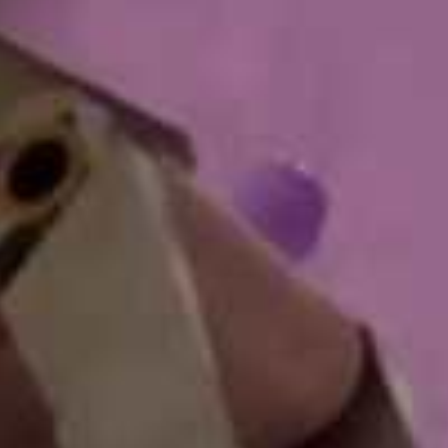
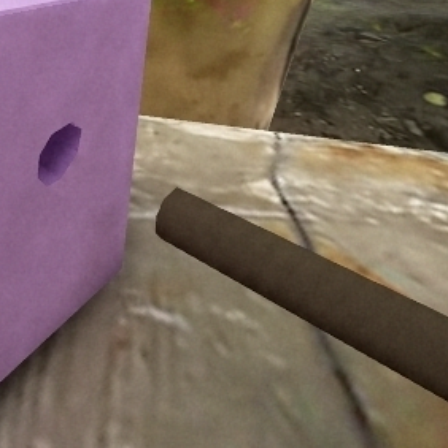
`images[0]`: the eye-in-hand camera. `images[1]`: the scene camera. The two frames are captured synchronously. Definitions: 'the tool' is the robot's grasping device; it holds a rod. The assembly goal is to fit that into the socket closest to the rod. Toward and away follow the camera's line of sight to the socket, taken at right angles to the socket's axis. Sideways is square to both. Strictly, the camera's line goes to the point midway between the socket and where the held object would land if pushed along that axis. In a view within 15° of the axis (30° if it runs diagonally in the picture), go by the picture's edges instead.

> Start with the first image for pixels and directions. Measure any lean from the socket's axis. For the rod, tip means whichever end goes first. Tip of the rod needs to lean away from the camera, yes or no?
No
